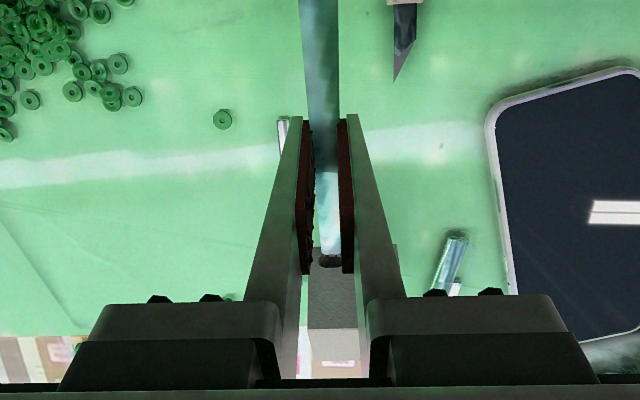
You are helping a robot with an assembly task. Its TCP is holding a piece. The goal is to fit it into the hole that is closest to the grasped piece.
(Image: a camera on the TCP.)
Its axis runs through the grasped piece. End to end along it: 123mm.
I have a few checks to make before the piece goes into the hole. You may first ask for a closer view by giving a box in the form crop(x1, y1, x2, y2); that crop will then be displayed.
crop(280, 190, 380, 290)
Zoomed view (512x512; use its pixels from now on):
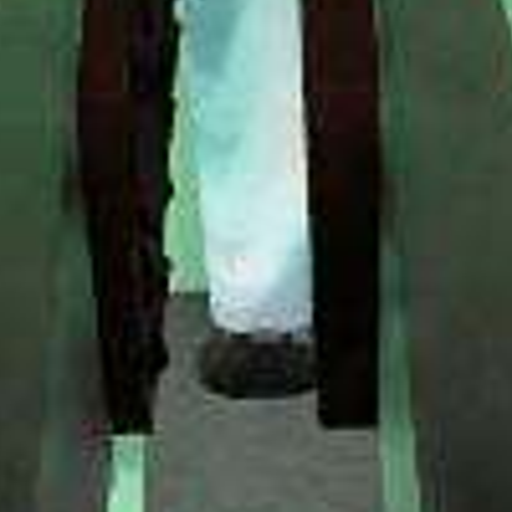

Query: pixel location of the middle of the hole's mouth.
(262, 362)

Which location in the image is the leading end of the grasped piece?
(264, 312)

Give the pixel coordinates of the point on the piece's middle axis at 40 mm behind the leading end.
(248, 29)

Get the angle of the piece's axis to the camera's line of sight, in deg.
30 degrees

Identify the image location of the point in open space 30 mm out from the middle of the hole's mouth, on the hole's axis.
(247, 171)

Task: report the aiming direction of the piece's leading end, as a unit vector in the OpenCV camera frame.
[0.05, 0.60, 0.80]

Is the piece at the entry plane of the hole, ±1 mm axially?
No

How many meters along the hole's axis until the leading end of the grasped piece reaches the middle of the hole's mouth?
0.0040 m

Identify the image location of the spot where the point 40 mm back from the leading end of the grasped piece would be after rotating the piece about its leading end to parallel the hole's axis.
(243, 29)

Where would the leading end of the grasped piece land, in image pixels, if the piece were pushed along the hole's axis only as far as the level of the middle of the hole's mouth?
(265, 335)

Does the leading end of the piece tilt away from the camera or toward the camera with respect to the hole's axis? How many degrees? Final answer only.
0 degrees

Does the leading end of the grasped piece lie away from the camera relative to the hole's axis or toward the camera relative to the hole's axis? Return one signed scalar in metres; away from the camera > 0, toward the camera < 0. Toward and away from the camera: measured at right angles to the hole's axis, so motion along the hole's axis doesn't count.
0.0027

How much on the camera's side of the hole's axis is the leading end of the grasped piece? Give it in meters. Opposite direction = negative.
-0.0027
